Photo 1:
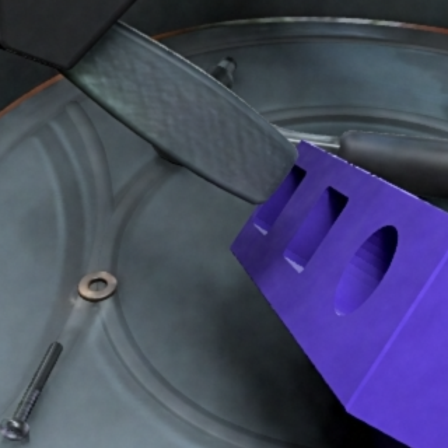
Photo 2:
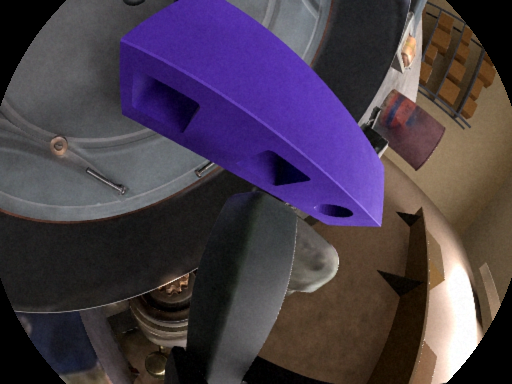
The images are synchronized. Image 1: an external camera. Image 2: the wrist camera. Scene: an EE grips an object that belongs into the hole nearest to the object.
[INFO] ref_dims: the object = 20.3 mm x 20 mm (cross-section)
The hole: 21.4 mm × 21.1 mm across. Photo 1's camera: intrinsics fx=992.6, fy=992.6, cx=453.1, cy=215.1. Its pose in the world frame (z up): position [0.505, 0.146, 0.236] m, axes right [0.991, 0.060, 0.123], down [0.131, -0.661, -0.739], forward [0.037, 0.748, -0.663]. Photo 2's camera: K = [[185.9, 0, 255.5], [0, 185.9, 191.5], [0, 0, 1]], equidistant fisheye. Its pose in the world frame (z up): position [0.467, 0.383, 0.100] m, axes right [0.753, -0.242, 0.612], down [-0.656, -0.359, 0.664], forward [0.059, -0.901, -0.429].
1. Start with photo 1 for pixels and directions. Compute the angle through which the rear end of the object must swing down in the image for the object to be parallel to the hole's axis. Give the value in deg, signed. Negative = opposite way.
2
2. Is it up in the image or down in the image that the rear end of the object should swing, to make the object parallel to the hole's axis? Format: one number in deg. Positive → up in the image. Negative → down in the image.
-2
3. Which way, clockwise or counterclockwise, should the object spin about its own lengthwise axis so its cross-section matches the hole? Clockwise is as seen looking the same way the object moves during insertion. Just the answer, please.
Counterclockwise
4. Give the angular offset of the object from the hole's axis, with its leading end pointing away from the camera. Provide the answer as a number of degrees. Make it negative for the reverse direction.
0
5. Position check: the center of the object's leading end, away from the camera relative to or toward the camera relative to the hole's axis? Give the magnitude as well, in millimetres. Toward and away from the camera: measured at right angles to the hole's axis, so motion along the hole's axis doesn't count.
Away, 4 mm
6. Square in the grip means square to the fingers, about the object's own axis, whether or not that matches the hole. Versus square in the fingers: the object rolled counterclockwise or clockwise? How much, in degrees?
Clockwise, 3°
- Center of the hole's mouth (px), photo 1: (314,227)
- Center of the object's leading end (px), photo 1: (280,177)
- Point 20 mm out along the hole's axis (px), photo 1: (246,184)
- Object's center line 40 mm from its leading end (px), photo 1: (136,79)
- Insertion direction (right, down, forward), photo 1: [0.76, 0.52, 0.40]
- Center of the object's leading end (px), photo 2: (264,199)
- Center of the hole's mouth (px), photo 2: (272,171)
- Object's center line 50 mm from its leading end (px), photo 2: (219,348)
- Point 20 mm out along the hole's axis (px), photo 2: (257,223)
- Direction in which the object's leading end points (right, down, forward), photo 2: [0.27, -0.91, 0.31]
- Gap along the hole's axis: 13 mm
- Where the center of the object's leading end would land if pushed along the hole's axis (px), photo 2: (274,162)
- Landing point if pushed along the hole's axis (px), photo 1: (323,205)
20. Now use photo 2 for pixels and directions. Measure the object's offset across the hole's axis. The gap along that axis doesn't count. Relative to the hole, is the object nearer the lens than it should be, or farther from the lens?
Nearer
